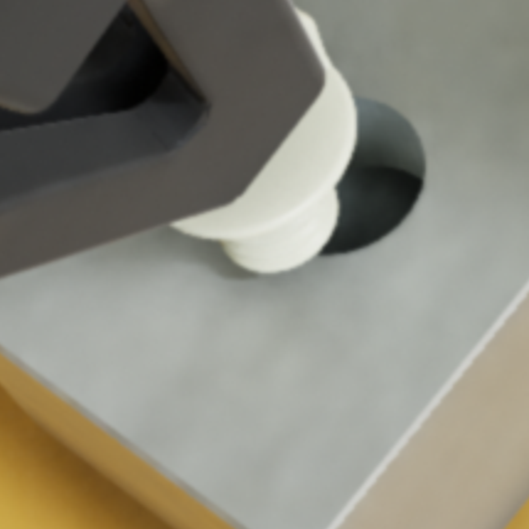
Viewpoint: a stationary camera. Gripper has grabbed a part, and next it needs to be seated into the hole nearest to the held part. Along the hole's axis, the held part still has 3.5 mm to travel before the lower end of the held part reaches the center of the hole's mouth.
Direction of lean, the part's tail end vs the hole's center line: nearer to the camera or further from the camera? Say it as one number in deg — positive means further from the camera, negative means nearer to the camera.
+2

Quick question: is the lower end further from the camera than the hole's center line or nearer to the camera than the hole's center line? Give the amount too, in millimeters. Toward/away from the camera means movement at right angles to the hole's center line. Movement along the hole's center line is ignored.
4.3 mm nearer

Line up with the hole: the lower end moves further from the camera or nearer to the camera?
further
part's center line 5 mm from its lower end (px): (267, 196)
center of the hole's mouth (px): (335, 174)
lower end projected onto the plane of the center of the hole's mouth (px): (288, 239)
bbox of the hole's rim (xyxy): [248, 96, 424, 255]
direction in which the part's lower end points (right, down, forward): [0.34, 0.44, 0.83]
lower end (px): (280, 223)
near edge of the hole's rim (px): (370, 244)

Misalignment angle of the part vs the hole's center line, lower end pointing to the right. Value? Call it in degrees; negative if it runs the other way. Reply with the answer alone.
-2
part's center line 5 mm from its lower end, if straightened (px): (267, 198)
